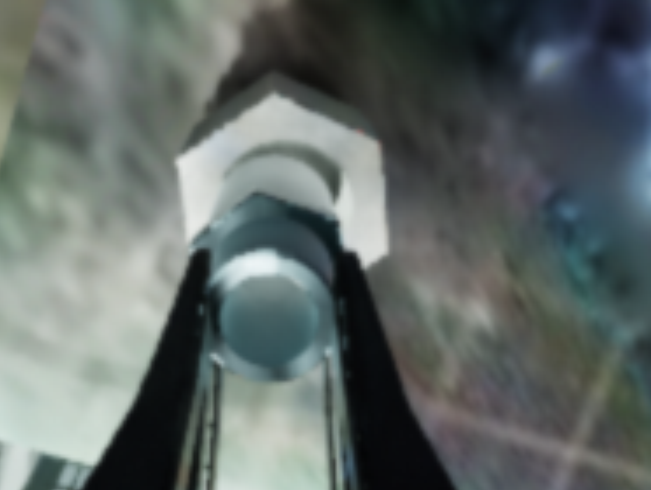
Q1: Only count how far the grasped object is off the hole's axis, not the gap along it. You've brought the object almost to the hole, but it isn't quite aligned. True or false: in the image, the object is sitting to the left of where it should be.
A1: True

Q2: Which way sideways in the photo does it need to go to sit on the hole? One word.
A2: right

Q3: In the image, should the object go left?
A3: No
